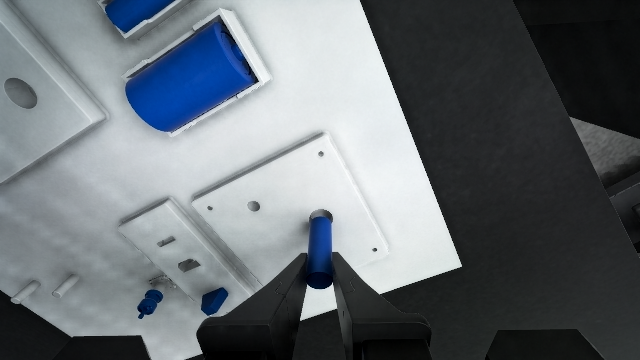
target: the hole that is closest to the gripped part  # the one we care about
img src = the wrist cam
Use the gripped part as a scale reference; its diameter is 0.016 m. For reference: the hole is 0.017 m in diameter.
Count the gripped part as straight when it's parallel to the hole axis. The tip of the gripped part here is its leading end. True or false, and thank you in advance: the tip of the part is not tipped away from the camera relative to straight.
True

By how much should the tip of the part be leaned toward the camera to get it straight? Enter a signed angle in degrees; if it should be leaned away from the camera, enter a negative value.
-5.4°

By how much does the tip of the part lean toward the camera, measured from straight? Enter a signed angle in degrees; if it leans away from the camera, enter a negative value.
5.4°

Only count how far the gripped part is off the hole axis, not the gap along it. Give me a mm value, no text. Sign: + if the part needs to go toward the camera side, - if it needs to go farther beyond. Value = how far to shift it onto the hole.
4

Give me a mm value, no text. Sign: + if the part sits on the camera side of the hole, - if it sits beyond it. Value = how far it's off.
-4
